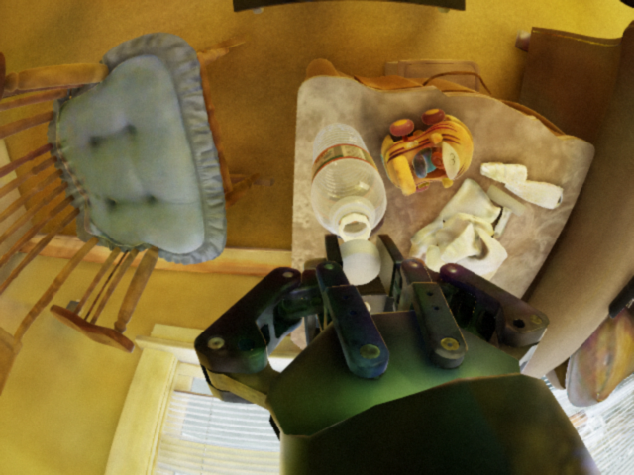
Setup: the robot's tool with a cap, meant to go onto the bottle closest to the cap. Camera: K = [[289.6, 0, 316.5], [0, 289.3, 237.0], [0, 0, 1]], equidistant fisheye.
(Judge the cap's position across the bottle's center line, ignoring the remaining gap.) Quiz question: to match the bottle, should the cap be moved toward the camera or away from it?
Away from it
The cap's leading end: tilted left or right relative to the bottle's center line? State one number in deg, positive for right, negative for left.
-1
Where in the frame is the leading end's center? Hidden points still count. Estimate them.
(356, 257)
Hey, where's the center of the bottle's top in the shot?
(355, 232)
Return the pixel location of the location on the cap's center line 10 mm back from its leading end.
(358, 268)
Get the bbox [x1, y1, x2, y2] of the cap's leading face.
[333, 238, 379, 274]
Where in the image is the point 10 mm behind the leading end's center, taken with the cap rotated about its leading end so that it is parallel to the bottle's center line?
(358, 269)
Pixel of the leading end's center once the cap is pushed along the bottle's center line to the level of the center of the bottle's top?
(350, 226)
